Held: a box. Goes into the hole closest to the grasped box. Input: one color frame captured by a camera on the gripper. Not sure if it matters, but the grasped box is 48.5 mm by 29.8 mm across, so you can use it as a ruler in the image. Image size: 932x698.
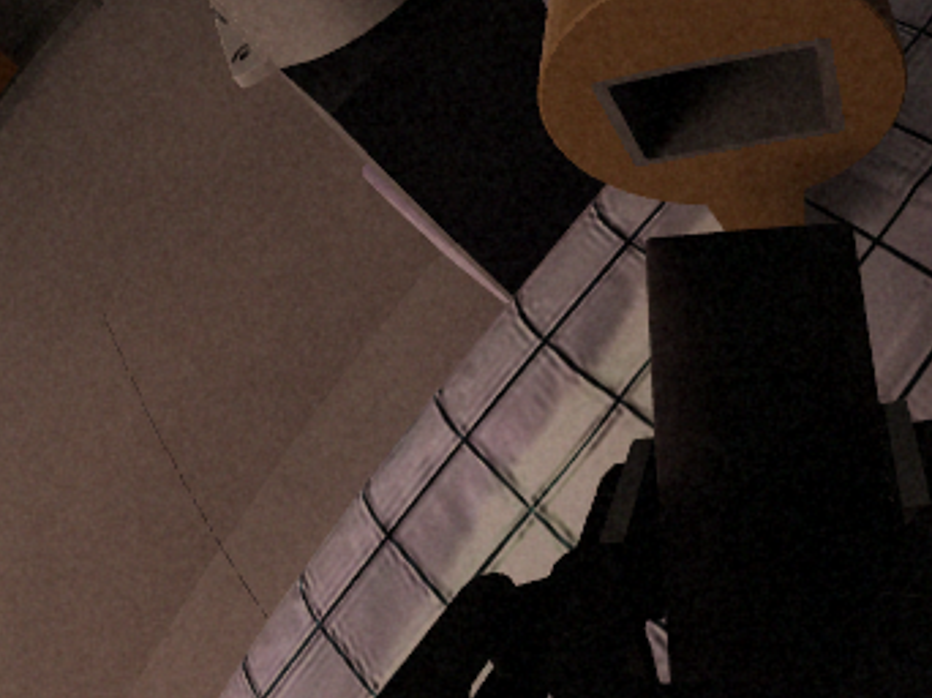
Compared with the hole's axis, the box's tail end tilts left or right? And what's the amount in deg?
1 deg right
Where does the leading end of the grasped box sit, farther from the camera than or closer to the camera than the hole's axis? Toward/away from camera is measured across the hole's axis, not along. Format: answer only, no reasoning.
farther
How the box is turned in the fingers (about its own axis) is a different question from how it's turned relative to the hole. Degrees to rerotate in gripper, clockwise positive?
-10°
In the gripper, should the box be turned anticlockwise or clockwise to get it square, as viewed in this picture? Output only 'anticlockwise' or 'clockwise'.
anticlockwise
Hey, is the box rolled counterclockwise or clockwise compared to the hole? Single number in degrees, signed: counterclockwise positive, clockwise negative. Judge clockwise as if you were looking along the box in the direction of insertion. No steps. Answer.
-9
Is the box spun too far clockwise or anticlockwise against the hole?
clockwise
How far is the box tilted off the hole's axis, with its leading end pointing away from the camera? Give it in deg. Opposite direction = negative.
0
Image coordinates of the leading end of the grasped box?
(750, 257)
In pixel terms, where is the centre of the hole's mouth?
(724, 106)
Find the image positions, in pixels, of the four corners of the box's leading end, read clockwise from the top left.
(644, 235), (854, 218), (842, 276), (660, 292)
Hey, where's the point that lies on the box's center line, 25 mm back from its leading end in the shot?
(760, 352)
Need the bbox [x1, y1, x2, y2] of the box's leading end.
[644, 218, 854, 292]
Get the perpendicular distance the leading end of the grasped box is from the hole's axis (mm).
21
